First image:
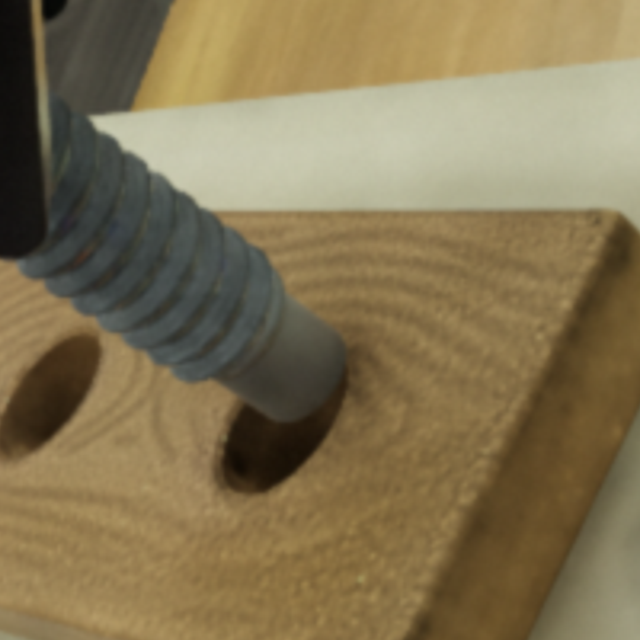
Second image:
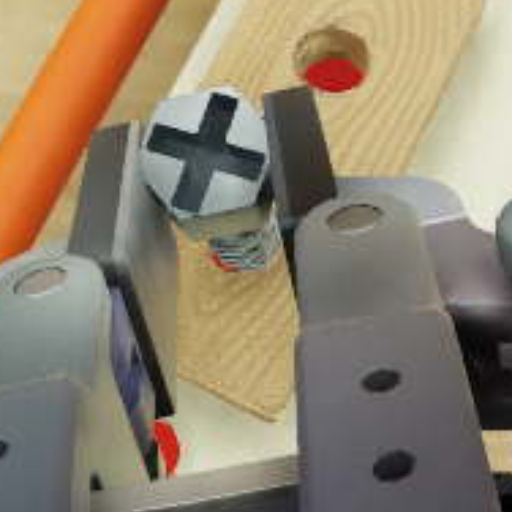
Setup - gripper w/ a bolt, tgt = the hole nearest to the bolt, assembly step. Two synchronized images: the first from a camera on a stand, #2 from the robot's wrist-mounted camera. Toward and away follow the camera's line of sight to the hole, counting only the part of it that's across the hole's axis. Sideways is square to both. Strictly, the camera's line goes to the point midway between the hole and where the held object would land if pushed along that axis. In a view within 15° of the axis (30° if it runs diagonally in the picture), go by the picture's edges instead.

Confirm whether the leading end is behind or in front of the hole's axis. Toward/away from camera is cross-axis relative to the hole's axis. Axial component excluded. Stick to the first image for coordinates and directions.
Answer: In front
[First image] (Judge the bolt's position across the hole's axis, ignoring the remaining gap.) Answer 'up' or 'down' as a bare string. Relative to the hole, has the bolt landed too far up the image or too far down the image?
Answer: up
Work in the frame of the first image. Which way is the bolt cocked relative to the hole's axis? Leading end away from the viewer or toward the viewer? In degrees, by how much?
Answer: 4.1° away
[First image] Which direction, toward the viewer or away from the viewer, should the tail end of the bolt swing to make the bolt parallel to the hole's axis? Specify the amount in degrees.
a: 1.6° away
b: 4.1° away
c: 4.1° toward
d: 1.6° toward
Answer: b
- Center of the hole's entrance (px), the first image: (279, 418)
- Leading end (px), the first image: (309, 378)
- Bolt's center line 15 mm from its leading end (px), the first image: (167, 277)
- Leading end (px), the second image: (252, 250)
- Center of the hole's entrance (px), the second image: (241, 233)
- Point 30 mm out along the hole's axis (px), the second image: (229, 174)
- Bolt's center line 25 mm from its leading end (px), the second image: (233, 211)
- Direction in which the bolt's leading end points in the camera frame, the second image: [0.14, 0.25, 0.96]
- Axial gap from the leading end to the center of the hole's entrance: 0.7 mm
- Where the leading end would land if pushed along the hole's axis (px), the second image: (253, 251)
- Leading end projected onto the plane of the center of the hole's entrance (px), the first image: (315, 383)
